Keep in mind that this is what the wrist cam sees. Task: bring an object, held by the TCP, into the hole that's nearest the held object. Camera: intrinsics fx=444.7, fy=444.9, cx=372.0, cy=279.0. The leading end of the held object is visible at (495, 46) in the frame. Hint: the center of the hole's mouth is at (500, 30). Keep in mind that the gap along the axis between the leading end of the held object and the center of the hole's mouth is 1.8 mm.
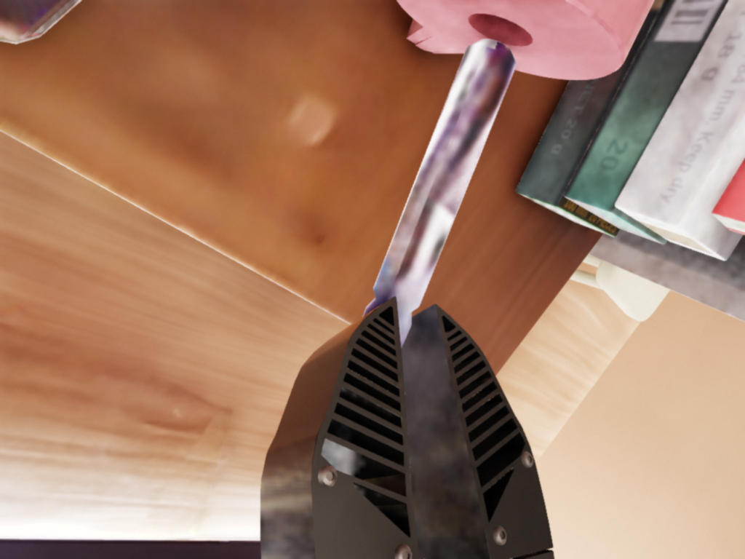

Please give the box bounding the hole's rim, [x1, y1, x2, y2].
[468, 13, 532, 46]
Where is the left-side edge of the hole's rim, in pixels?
(468, 18)
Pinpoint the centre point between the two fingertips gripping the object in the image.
(387, 321)
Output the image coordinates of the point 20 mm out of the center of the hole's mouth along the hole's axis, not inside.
(464, 116)
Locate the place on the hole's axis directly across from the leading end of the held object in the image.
(496, 38)
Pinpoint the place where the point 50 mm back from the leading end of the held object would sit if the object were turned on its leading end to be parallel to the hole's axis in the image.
(416, 235)
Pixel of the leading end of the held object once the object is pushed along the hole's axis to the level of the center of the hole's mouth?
(498, 38)
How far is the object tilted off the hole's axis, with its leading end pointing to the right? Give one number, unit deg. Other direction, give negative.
-1
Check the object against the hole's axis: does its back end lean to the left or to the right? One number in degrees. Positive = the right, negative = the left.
1
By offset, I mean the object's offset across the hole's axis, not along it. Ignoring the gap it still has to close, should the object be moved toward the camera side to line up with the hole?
Yes
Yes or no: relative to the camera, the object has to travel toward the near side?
Yes
